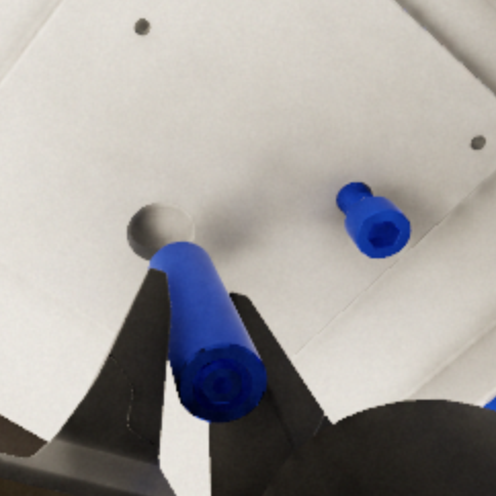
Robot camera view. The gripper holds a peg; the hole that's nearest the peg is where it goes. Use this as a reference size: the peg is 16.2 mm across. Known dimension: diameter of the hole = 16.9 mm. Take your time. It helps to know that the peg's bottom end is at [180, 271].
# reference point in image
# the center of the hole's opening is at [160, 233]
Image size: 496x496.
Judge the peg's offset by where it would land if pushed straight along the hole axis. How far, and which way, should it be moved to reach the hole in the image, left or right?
2.8 mm left

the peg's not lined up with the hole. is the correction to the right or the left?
to the left

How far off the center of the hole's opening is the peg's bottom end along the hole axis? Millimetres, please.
11.2 mm

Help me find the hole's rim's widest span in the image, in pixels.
67 px

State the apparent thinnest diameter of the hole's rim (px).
58 px

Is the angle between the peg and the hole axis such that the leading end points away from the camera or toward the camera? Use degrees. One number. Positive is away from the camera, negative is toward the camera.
6.7

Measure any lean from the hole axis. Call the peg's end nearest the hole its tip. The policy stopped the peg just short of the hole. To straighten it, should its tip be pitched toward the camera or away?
Its tip should be pitched toward the camera.

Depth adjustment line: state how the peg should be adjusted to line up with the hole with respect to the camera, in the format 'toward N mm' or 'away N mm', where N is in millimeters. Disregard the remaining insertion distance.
toward 5.4 mm

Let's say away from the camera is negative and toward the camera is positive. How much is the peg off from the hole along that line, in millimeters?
-5.4 mm

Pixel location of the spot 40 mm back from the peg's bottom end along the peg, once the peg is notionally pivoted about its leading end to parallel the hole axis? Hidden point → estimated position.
[206, 381]

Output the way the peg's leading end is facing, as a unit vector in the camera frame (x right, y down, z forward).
[-0.05, -0.28, 0.96]

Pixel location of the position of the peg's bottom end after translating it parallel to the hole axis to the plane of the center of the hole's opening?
[175, 248]

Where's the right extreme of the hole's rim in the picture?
[193, 226]

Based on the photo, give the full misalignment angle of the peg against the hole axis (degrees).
7.3°
